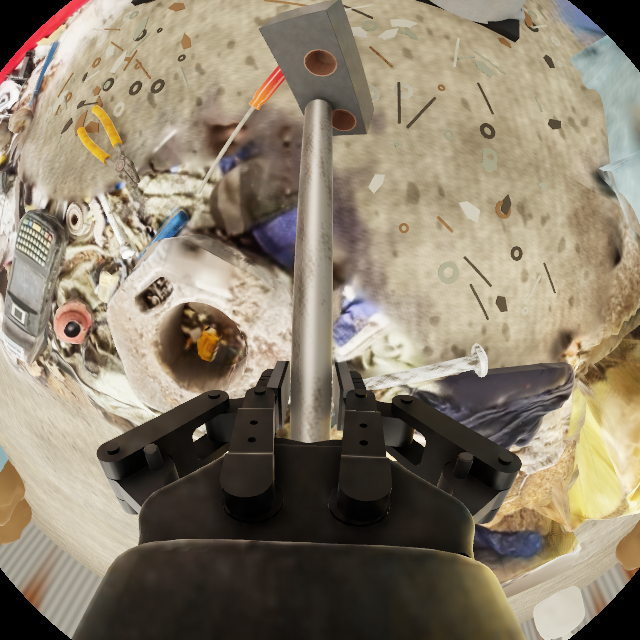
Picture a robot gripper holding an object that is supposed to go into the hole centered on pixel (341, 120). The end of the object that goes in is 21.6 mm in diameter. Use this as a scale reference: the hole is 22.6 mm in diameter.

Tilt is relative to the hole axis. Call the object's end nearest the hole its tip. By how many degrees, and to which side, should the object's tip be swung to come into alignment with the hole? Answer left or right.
13.7 degrees, right
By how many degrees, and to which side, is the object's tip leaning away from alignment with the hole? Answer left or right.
13.7 degrees, left
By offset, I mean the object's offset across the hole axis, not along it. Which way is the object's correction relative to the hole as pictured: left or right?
Right
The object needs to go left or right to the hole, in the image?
Right
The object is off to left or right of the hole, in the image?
Left
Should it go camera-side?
No.
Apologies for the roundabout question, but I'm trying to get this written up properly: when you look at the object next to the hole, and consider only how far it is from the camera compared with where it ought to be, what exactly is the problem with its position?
It's too close to the camera
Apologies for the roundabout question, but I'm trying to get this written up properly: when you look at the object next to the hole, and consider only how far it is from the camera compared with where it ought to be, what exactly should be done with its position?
Move it farther from the camera
